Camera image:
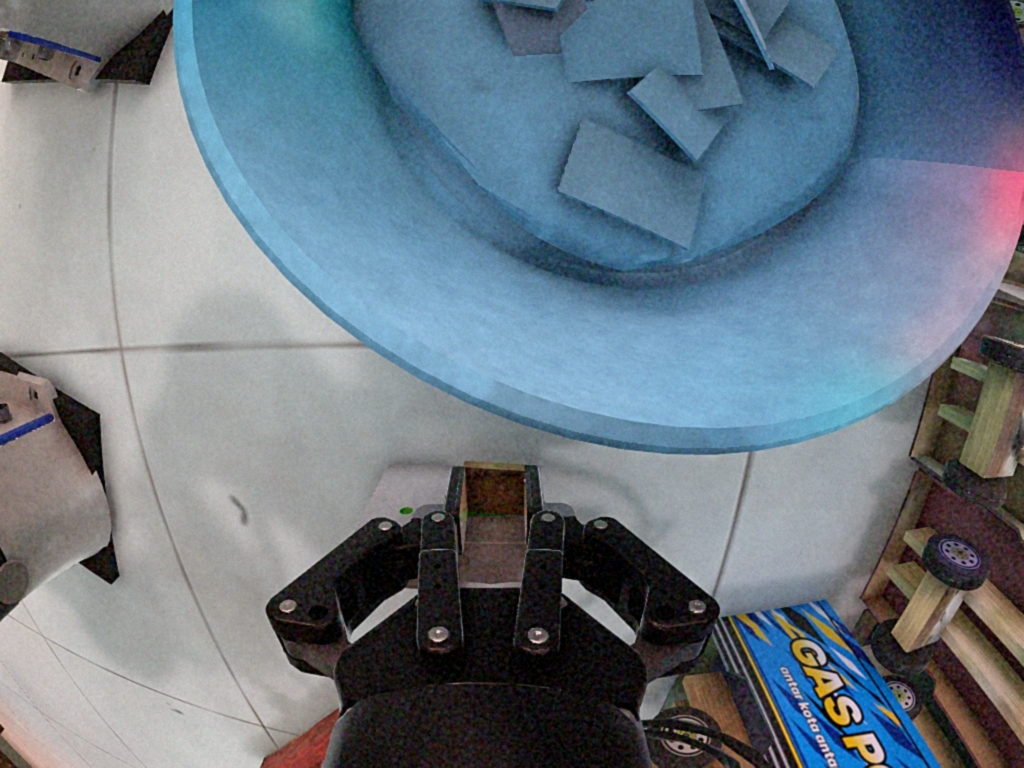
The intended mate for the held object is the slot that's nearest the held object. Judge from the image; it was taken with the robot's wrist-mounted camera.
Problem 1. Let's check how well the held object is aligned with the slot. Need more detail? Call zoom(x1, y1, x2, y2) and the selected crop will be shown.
zoom(430, 410, 560, 540)
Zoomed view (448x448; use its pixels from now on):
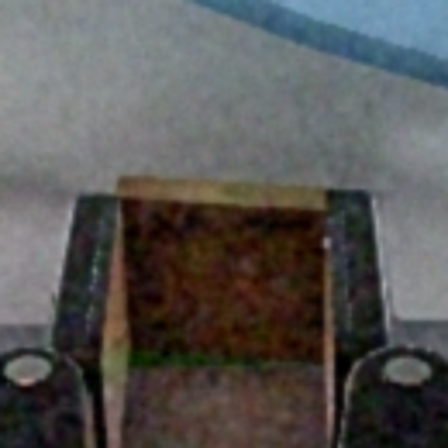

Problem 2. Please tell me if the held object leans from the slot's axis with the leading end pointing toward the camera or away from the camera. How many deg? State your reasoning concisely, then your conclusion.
Leading end at (228, 345)
20 mm back along its center line: (226, 219)
If it were straight, that would be at (224, 214)
The difference has a component of 5.0 px toward the camera
At about 3.66 px/mm, that's 5.0 / 3.66 = 1.4 mm
Its back end leans asin(1.4 / 20) = 4° that way, so its leading end points away from the camera
Answer: Away, 4°

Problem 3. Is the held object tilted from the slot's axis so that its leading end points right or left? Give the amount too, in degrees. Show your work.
Leading end at (228, 345)
20 mm back along its center line: (226, 219)
If it were straight, that would be at (224, 214)
The difference has a component of 1.9 px right
At about 7.86 px/mm, that's 1.9 / 7.86 = 0.2 mm
Its back end leans asin(0.2 / 20) = 1° that way, so its leading end points left
Answer: Left, 1°

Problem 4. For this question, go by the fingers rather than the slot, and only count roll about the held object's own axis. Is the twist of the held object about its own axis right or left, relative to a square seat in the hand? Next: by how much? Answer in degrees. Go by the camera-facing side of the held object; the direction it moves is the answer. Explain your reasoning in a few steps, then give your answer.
Across its leading end, its midline runs from (125, 337) to (333, 352)
Square in the fingers, that would run from (123, 345) to (333, 345)
So it's rolled about 7° left
Answer: Left, 7°

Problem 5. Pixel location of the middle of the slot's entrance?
(231, 352)

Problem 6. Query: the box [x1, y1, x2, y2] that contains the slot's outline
[121, 339, 340, 364]

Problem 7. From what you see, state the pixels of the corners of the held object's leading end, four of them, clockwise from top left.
(128, 326), (335, 340), (331, 365), (121, 349)

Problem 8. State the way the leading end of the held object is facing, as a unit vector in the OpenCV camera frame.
[0.00, 0.93, 0.36]

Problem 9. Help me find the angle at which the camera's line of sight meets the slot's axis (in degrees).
57°

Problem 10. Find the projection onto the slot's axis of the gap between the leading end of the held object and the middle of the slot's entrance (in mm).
1.1 mm

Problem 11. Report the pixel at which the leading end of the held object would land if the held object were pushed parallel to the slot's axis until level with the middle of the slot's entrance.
(228, 352)

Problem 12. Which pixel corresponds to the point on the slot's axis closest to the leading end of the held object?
(231, 345)
